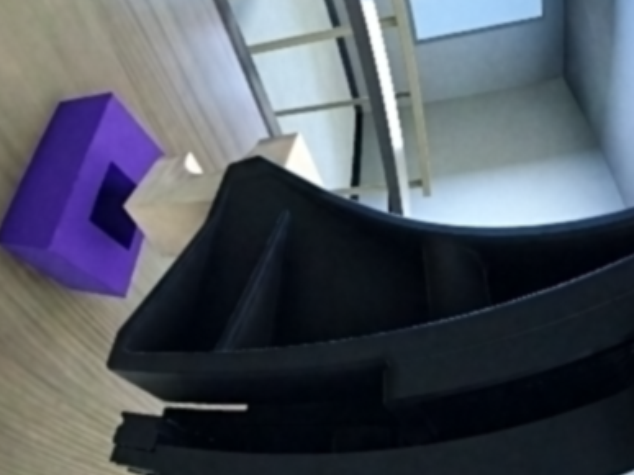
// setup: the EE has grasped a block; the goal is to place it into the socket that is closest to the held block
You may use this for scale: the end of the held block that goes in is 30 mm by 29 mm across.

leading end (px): (159, 207)
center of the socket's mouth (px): (119, 206)
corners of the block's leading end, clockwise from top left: (158, 156), (191, 207), (160, 258), (121, 206)
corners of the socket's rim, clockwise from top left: (110, 159), (146, 194), (129, 251), (88, 219)
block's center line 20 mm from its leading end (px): (200, 205)
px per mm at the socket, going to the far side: 1.4
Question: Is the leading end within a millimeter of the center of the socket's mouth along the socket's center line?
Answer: no
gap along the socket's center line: 27 mm
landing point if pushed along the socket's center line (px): (106, 207)
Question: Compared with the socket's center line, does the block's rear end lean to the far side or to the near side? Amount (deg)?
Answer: near side, 8 degrees
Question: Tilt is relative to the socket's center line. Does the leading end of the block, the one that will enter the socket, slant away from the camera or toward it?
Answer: away
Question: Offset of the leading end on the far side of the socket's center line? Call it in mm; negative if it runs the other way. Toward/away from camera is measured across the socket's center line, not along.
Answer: -9
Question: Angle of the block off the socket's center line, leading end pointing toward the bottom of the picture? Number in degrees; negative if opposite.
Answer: +1
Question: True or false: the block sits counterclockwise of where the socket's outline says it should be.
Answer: False.
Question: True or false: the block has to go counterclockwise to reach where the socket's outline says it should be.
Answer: True.
